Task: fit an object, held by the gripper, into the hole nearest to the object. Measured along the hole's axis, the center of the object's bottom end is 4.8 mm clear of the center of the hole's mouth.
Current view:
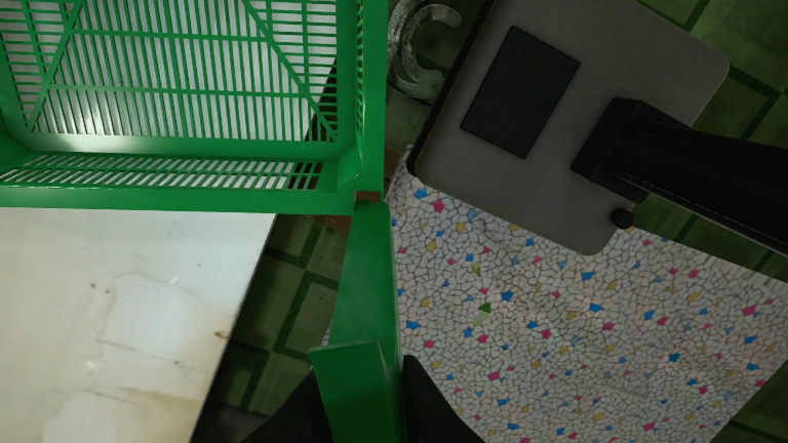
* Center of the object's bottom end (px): (374, 215)
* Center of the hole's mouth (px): (367, 204)
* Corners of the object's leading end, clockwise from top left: (358, 205), (385, 201), (390, 226), (363, 230)
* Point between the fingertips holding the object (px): (369, 372)
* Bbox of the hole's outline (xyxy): [353, 190, 381, 217]
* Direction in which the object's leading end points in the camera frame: [-0.03, -0.36, 0.93]
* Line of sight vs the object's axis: 20°
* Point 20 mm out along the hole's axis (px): (366, 216)
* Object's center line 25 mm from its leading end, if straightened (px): (373, 233)
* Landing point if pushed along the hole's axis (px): (374, 213)
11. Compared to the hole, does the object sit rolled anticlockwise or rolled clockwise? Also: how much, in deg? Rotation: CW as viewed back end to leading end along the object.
11° anticlockwise
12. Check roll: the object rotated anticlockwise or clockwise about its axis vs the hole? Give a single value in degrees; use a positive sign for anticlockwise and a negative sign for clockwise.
11
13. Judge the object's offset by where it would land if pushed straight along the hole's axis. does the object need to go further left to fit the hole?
yes
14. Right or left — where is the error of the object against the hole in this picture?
Right
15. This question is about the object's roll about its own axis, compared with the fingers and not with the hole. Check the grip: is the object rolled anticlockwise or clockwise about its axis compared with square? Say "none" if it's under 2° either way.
Anticlockwise
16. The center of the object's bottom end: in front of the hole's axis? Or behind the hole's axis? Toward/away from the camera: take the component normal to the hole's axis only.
Behind
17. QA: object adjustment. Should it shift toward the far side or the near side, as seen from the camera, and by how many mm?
Near side, 5 mm
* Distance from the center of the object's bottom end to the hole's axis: 7 mm
